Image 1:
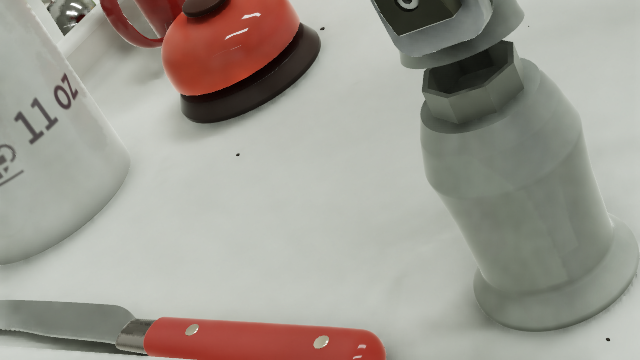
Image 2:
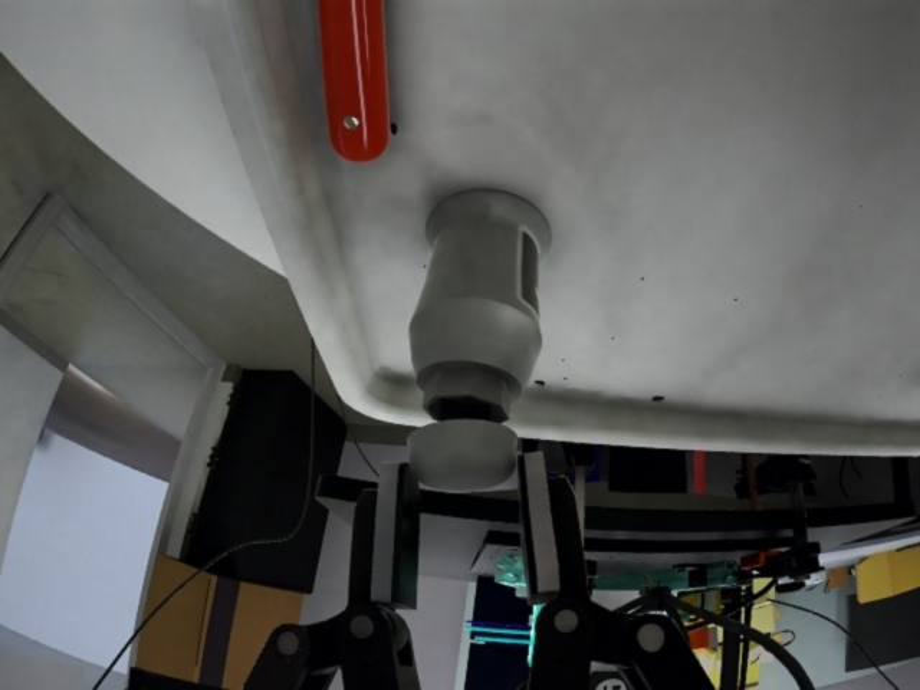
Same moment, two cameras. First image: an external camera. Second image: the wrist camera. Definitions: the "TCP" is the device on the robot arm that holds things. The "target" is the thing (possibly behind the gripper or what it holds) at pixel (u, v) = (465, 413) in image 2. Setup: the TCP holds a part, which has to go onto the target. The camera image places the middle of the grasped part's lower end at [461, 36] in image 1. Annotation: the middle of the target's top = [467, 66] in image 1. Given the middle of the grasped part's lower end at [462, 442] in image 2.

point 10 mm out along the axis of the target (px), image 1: [451, 31]

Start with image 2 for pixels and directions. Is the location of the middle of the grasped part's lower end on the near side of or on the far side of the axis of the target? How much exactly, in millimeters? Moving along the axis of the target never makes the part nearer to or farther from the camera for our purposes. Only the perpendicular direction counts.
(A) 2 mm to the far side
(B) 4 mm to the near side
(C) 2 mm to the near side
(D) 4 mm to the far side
A

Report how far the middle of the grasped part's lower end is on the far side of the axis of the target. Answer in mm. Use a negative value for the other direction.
2
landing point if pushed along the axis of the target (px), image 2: [466, 415]
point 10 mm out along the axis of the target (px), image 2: [461, 447]
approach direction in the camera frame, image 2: [0.12, -0.85, 0.52]
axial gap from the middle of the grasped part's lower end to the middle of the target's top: 8 mm

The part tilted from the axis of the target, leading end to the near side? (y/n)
no

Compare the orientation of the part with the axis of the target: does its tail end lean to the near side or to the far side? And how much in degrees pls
near side, 3°

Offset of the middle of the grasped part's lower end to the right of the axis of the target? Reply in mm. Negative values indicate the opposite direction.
0

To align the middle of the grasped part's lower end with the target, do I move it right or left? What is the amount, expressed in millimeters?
0 mm
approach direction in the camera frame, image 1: [0.43, 0.75, 0.51]
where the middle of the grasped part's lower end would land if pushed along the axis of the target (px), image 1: [473, 65]

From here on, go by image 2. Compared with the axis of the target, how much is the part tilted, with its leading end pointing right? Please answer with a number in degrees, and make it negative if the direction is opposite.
-8

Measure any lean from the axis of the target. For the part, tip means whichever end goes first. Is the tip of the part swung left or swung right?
It's swung left.

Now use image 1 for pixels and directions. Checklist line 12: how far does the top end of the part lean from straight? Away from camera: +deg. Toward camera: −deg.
9°

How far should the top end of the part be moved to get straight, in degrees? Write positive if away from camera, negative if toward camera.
-9°

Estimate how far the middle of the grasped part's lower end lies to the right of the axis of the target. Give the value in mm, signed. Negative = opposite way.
1

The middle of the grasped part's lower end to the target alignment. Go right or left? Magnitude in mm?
left, 1 mm
